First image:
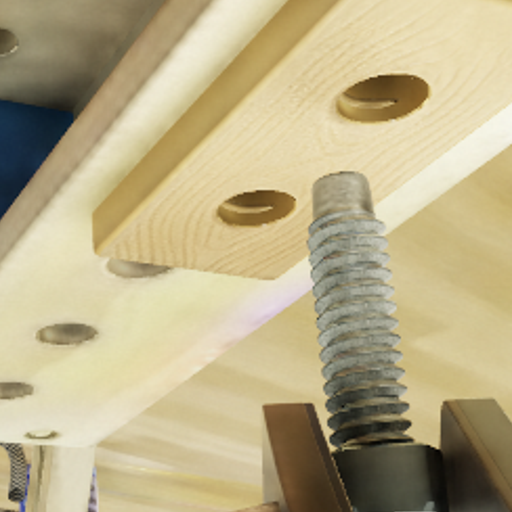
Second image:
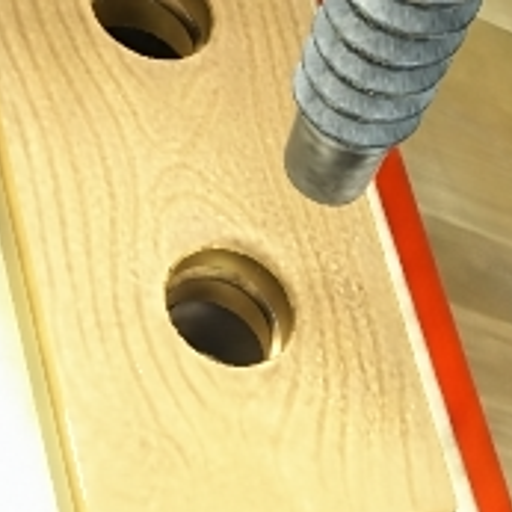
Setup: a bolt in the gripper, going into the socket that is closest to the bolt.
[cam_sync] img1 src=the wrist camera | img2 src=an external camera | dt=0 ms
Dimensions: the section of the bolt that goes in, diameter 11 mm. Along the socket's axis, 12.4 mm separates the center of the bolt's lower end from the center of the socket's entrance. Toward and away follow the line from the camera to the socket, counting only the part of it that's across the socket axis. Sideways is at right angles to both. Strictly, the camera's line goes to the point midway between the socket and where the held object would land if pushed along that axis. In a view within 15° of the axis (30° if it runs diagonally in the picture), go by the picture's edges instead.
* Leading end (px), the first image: [339, 181]
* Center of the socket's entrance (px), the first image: [383, 100]
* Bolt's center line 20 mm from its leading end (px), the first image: [355, 309]
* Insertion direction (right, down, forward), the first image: [-0.06, -0.93, 0.36]
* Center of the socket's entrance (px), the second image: [230, 305]
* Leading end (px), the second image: [323, 172]
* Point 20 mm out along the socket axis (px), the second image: [302, 152]
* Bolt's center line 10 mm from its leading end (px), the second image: [366, 75]
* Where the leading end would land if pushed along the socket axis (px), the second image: [277, 262]
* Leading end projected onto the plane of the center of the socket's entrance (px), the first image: [328, 108]
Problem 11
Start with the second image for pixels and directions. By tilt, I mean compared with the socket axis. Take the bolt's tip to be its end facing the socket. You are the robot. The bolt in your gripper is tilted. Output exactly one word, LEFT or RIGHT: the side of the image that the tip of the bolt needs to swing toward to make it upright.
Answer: LEFT
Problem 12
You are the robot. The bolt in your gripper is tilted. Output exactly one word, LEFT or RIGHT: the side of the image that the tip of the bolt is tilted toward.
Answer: RIGHT
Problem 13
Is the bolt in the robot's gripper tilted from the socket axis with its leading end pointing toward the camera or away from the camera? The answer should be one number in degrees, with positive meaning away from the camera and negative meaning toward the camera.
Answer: -2
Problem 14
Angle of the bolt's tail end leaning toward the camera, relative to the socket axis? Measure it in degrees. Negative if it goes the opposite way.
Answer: -2
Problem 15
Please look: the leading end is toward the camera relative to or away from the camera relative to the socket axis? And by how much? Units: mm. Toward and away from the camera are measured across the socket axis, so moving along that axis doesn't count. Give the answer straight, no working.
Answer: 7.6 mm away
